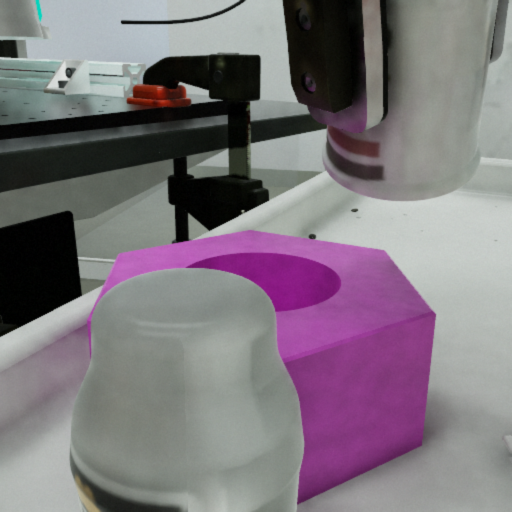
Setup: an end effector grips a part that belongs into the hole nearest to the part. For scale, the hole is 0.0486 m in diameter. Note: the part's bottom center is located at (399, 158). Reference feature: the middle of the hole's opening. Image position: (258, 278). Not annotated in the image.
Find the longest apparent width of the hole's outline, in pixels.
166 px
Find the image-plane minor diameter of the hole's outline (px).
60 px
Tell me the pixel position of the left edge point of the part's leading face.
(322, 159)
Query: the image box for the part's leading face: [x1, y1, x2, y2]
[322, 120, 479, 203]
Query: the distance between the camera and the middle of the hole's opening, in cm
18.5 cm
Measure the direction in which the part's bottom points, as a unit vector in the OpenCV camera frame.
[0.08, 0.76, 0.65]
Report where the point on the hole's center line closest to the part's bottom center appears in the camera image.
(259, 161)
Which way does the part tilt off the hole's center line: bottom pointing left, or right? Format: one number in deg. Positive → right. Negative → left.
+3
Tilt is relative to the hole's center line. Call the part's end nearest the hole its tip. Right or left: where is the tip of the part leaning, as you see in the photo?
right
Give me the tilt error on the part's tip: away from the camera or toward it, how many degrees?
Away from the camera, 22°
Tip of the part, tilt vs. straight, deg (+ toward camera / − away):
-22°
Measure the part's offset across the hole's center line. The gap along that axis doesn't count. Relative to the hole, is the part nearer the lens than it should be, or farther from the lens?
Farther
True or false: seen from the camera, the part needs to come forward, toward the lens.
True
